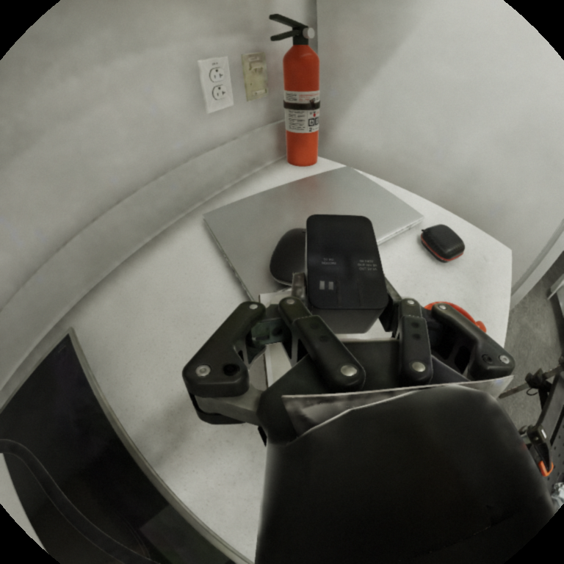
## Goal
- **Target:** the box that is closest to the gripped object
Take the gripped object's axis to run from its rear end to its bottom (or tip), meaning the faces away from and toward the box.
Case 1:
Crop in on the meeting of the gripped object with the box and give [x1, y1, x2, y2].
[90, 130, 440, 480]
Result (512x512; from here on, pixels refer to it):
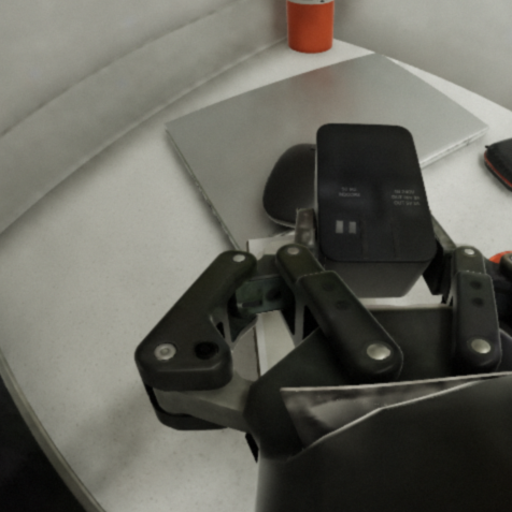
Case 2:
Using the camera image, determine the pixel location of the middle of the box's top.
(329, 326)
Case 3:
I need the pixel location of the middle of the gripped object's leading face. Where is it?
(360, 230)
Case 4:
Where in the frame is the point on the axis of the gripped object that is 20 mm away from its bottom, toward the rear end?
(366, 208)
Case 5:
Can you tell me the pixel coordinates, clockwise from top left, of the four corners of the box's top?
(244, 239), (373, 223), (429, 423), (264, 454)
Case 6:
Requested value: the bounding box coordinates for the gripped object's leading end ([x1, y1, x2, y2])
[314, 173, 412, 298]
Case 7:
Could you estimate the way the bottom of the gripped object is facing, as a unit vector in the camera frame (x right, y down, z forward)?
[0.05, 0.53, 0.85]
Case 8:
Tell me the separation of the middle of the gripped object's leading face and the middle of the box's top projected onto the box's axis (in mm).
40
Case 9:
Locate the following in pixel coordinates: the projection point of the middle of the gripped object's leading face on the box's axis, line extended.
(335, 295)
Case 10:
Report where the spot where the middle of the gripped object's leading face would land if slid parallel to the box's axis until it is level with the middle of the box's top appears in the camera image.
(351, 268)
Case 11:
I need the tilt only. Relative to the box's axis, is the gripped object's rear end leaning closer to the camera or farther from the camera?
Closer
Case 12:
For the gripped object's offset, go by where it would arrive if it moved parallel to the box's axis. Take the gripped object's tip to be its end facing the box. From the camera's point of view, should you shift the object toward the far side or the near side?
The near side
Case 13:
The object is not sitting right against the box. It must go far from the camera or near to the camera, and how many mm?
Near to the camera, by 40 mm.
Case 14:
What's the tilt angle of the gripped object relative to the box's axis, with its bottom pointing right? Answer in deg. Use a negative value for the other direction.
-1
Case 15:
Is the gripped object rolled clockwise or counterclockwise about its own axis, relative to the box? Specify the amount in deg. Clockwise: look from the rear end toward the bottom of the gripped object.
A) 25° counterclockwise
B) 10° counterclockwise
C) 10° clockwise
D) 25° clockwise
C
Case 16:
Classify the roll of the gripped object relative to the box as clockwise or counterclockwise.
Clockwise
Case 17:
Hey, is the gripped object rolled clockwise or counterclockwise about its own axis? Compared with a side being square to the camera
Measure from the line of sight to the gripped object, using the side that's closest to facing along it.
Counterclockwise
